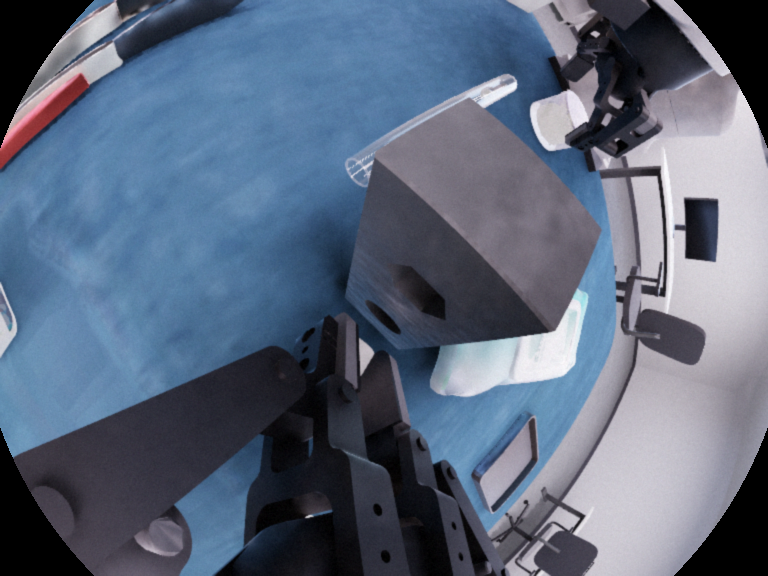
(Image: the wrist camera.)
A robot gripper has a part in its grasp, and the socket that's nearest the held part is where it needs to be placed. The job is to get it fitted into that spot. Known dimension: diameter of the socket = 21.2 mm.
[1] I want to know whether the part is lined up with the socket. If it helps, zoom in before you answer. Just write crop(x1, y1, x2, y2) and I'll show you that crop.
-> crop(330, 250, 450, 370)
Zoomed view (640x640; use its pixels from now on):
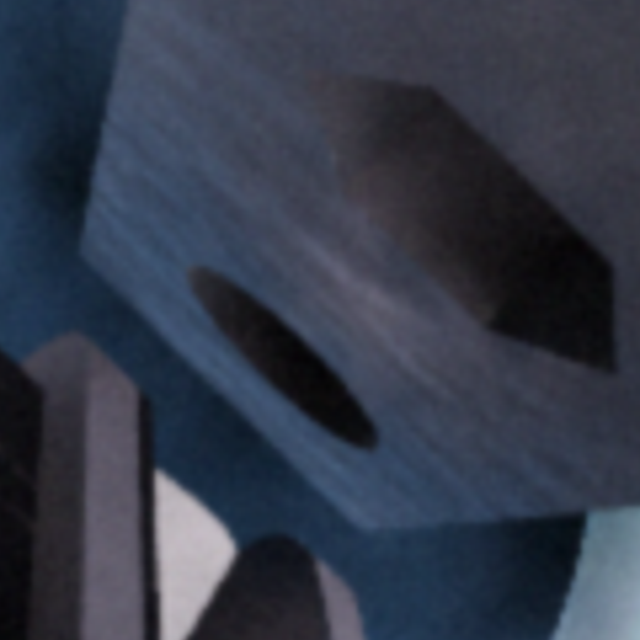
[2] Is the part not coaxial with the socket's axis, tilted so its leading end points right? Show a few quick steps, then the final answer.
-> Leading end at (153, 491)
10 mm back along its center line: (76, 596)
If it were straight, that would be at (61, 584)
The difference has a component of 18.2 px right
At about 13.36 px/mm, that's 18.2 / 13.36 = 1.4 mm
Its back end leans asin(1.4 / 10) = 8° that way, so its leading end points left
Answer: No
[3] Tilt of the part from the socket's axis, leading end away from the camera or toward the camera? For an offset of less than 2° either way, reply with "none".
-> Away
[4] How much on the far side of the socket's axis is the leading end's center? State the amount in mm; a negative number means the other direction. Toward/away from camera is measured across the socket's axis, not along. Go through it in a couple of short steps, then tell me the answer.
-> Leading end at (153, 491), socket at (281, 359)
Gap along the axis ≈ 15.2 mm
Pushed straight in, it lands at (289, 352)
Its miss has a component of 11.5 px toward the camera
Scale that way ≈ 2.65 px/mm
Offset = 11.5 / 2.65 = 4.3 mm
Answer: -4.3
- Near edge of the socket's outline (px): (301, 338)
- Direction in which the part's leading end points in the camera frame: [0.56, -0.73, 0.39]
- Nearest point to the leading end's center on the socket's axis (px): (149, 494)
